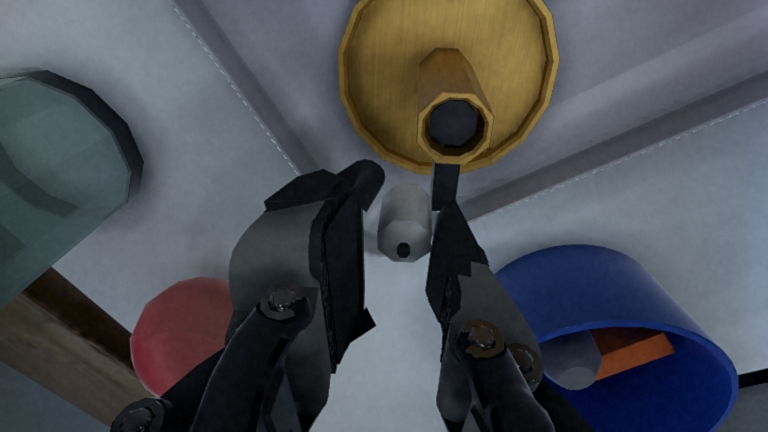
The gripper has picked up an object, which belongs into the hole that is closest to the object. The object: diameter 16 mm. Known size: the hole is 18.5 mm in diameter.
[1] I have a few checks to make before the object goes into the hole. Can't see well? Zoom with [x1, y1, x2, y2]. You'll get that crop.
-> [290, 0, 610, 320]
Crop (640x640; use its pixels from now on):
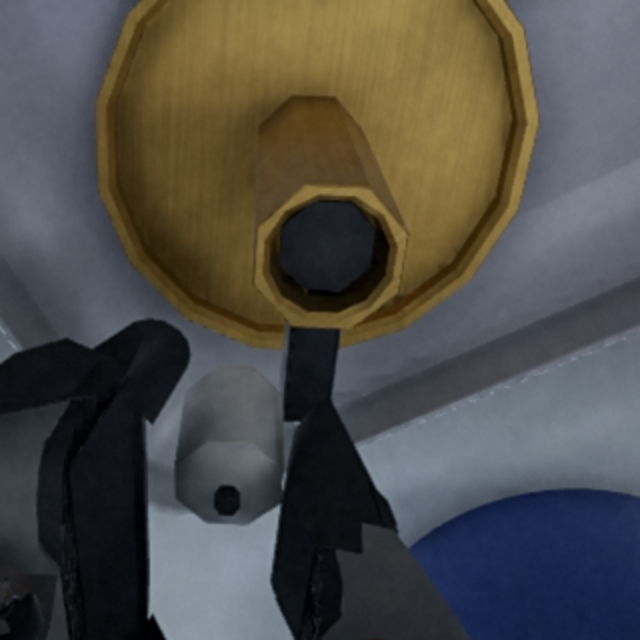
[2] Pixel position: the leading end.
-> (233, 400)
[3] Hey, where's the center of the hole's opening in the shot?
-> (329, 260)
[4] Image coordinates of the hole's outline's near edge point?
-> (328, 197)
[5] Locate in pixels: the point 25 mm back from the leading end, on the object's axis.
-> (227, 498)
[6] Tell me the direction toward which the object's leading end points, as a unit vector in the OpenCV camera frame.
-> [0.08, -0.60, 0.79]
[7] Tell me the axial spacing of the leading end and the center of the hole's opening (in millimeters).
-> 1.6 mm
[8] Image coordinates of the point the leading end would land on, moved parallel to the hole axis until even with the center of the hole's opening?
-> (234, 395)
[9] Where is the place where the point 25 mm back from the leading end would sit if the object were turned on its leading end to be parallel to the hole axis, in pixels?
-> (228, 487)
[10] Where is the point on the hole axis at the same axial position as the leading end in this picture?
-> (329, 264)
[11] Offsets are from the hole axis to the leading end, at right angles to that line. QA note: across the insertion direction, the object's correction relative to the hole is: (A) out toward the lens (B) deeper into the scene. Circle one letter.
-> A
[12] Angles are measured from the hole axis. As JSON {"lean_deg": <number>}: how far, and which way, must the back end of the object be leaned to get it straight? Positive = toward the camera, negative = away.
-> {"lean_deg": 5}
